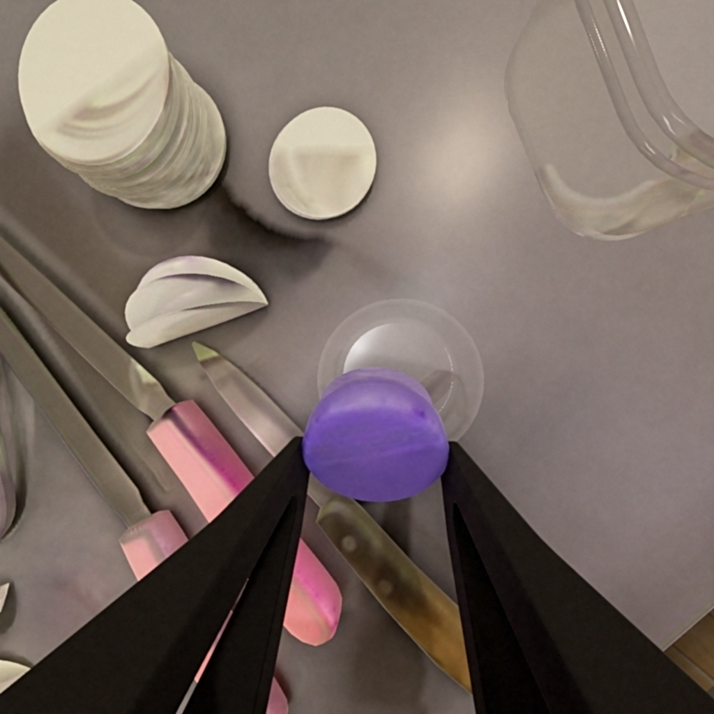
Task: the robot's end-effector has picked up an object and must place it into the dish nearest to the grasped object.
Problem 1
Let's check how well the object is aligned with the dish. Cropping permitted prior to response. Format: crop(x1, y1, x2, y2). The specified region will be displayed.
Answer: crop(190, 260, 540, 610)
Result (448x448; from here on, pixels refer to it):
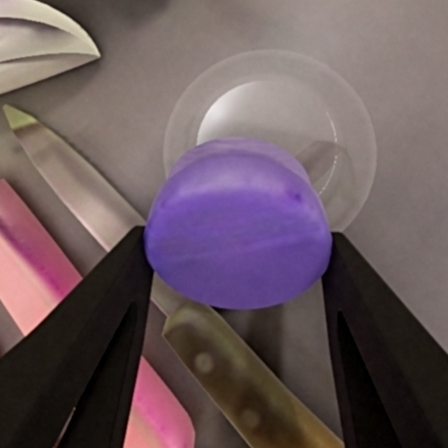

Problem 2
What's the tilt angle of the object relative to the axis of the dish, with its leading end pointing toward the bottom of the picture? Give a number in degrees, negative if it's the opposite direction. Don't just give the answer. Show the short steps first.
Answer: Leading end at (237, 197)
10 mm back along its center line: (236, 226)
If it were straight, that would be at (236, 208)
The difference has a component of 19.0 px toward the bottom of the picture
At about 4.23 px/mm, that's 19.0 / 4.23 = 4.5 mm
Its rear end leans asin(4.5 / 10) = 27° that way, so its leading end points toward the top of the picture
Final answer: -27

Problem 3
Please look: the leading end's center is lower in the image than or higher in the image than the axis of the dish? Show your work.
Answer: Leading end at (237, 197), dish at (267, 156)
Gap along the axis ≈ 10.9 mm
Pushed straight in, it lands at (238, 187)
Its miss has a component of 31.5 px toward the bottom of the picture
Scale that way ≈ 3.45 px/mm
Offset = 31.5 / 3.45 = 9.1 mm
Final answer: lower
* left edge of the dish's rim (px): (168, 154)
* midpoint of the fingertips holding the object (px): (236, 245)
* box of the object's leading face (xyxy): [165, 137, 311, 246]
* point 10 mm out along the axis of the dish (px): (269, 162)
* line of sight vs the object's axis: 42°
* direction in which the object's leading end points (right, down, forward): [0.08, -0.51, 0.86]
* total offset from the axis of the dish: 12.3 mm
